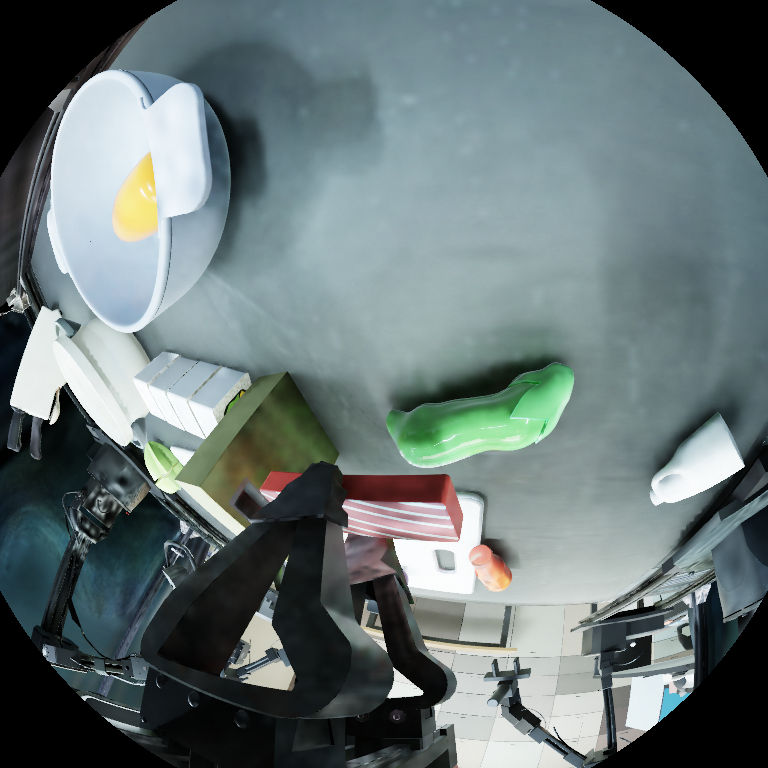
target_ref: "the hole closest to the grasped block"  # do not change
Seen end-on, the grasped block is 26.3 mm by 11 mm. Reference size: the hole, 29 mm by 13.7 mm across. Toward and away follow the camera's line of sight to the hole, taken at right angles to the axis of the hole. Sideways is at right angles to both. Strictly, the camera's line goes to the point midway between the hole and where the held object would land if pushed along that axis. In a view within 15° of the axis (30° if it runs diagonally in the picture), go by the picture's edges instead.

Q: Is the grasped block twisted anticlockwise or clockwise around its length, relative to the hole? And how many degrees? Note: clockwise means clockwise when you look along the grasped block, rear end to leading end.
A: 2° clockwise

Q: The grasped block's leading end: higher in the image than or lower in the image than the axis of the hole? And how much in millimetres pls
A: 7.8 mm higher

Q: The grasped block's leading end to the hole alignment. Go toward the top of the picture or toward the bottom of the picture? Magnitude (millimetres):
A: 7.8 mm down

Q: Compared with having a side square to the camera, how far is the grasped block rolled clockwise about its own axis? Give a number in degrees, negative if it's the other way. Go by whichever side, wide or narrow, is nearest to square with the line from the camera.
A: 31

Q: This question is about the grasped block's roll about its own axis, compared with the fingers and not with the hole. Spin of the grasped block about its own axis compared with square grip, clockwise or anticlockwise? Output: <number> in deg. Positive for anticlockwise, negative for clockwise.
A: -1

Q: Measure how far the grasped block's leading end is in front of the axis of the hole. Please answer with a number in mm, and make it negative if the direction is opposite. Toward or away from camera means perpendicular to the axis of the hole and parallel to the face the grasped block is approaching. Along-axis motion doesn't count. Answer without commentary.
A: 5.3

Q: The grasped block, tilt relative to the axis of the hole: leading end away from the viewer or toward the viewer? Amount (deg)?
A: 1° away

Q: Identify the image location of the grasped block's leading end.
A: (281,498)

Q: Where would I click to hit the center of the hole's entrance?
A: (258,510)

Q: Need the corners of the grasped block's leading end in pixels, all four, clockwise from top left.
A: (270,469), (301,505), (291,524), (257,489)

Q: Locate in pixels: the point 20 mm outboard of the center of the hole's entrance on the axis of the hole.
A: (287,516)

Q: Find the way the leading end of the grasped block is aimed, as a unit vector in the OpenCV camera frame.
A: [-0.89, 0.13, 0.44]

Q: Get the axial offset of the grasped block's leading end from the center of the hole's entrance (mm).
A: 19.5

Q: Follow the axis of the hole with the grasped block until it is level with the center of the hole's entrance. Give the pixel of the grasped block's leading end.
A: (253,493)

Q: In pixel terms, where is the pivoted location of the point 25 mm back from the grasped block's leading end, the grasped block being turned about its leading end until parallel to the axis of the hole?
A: (325,504)

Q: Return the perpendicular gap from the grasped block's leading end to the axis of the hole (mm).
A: 9.5
